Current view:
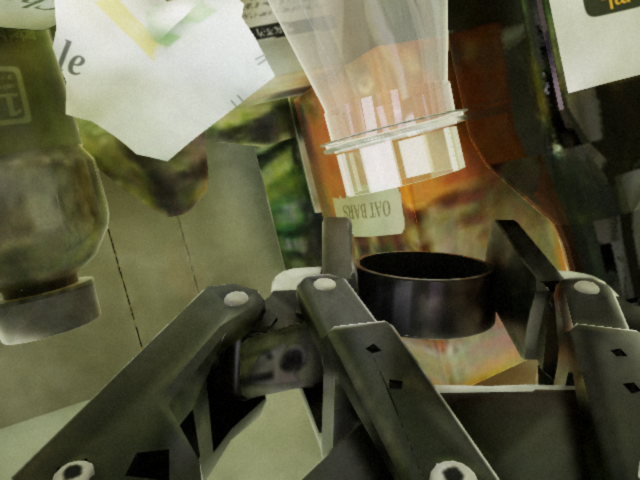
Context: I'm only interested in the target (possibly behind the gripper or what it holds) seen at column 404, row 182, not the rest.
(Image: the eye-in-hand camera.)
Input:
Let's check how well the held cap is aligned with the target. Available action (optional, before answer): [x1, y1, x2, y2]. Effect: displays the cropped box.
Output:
[320, 120, 540, 340]
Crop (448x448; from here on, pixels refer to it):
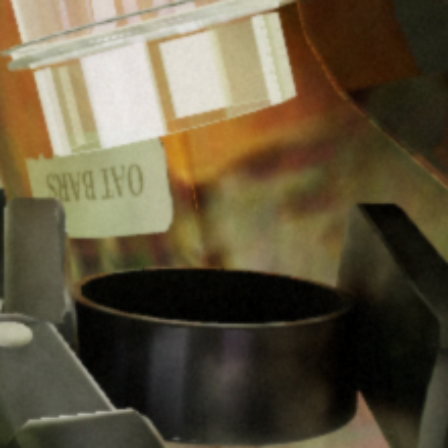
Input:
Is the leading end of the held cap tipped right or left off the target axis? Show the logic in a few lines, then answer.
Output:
Leading end at [210, 291]
10 mm back along its center line: [207, 363]
If it were straight, that would be at [226, 362]
The difference has a component of 17.9 px left
At about 7.49 px/mm, that's 17.9 / 7.49 = 2.4 mm
Its back end leans asin(2.4 / 10) = 14° that way, so its leading end points right
So: Right
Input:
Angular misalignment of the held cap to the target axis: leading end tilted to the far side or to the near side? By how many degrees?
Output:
Near side, 2 degrees
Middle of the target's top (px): [172, 126]
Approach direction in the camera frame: [-0.24, -0.97, -0.11]
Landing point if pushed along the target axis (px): [173, 128]
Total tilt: 14 degrees
